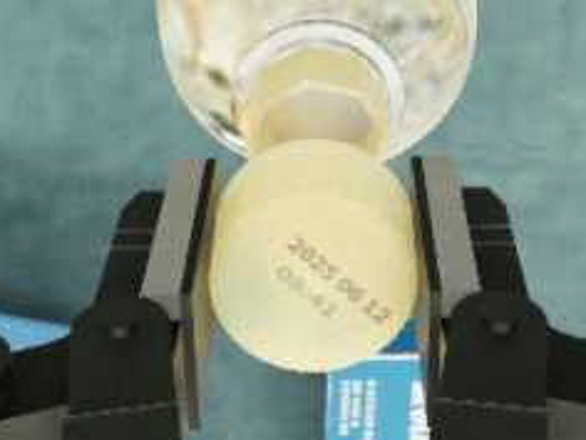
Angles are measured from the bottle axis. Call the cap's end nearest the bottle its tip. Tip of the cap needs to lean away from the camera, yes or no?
No

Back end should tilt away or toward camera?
away
